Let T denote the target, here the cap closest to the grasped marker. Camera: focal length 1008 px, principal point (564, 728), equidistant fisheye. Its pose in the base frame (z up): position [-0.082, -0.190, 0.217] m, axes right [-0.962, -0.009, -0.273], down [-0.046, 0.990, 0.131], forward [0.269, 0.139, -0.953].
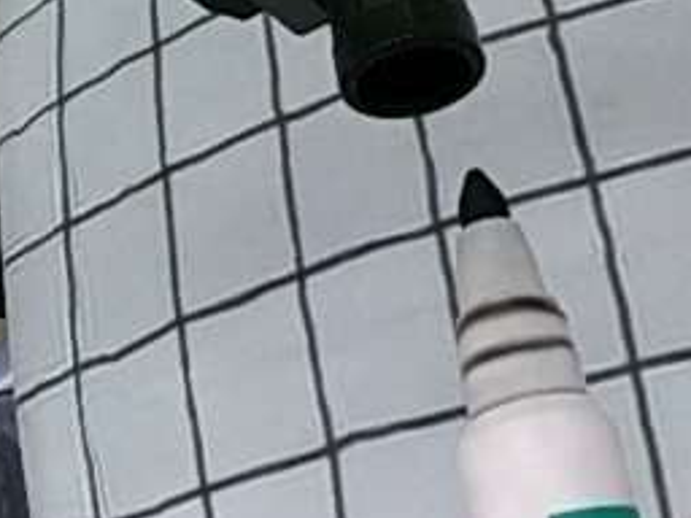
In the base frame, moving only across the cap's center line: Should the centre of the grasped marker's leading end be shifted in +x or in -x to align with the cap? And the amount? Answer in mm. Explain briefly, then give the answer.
Move right ≈ -3.9 mm, along [-0.93, -0.24, -0.28]
Move away from the camera ≈ -3.2 mm, along [0.26, 0.08, -0.96]
x: -3.9 × -0.93 + -3.2 × 0.26 = 2.8 mm
So: +x, 2.8 mm
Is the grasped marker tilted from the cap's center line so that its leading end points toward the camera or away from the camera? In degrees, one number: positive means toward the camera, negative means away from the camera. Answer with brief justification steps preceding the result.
Leading end at (473, 170)
30 mm back along its center line: (533, 424)
If it were straight, that would be at (536, 426)
The difference has a component of 2.6 px toward the camera
At about 2.41 px/mm, that's 2.6 / 2.41 = 1.1 mm
Its tail end leans asin(1.1 / 30) = 2° that way, so its leading end points away from the camera
So: -2
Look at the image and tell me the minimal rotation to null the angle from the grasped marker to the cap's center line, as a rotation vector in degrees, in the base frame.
[-2, -1, 0]
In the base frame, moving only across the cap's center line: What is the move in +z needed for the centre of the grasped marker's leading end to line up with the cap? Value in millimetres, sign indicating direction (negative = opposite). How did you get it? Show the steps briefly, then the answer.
Move right ≈ -3.9 mm, along [-0.93, -0.24, -0.28]
Move away from the camera ≈ -3.2 mm, along [0.26, 0.08, -0.96]
z: -3.9 × -0.28 + -3.2 × -0.96 = 4.2 mm
So: 4.2
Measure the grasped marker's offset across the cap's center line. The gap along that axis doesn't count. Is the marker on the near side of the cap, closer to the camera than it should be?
No
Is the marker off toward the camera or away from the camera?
away from the camera
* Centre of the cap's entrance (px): (414, 81)
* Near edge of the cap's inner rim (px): (405, 49)
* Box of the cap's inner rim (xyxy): [355, 46, 472, 113]
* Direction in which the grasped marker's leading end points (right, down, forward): [-0.22, -0.98, -0.02]
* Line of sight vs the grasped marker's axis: 59°
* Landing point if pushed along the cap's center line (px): (453, 88)
